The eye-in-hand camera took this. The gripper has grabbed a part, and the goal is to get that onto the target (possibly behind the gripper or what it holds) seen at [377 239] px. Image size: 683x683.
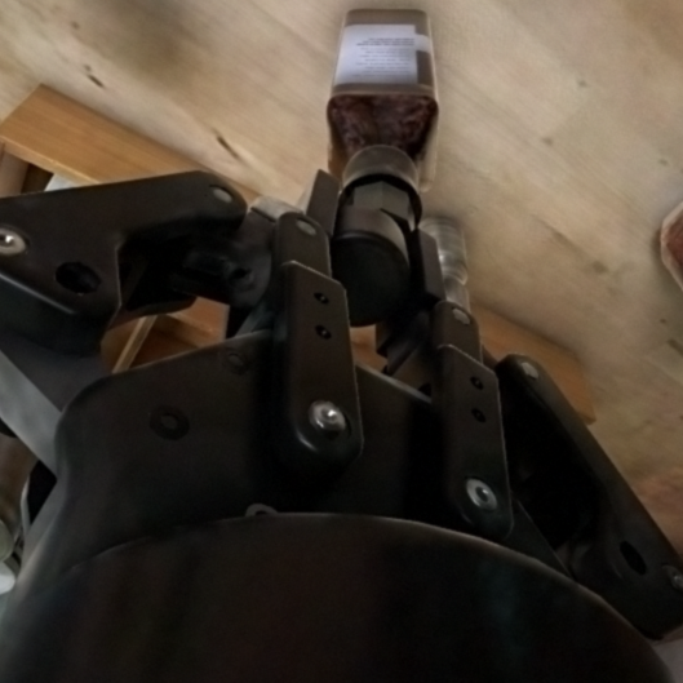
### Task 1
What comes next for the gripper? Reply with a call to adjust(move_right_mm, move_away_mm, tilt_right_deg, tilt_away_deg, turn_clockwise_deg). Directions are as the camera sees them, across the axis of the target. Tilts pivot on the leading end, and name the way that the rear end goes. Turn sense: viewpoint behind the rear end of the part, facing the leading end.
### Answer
adjust(5.7, 5.2, -2, 13, 0)
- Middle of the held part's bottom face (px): (356, 250)
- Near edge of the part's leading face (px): (358, 204)
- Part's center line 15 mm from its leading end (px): (356, 276)
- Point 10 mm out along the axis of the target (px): (376, 261)
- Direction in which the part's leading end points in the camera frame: [0.01, -0.47, 0.88]
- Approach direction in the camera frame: [0.05, -0.66, 0.75]
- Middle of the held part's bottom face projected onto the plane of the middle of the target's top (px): (358, 224)
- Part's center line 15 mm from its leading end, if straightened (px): (353, 287)
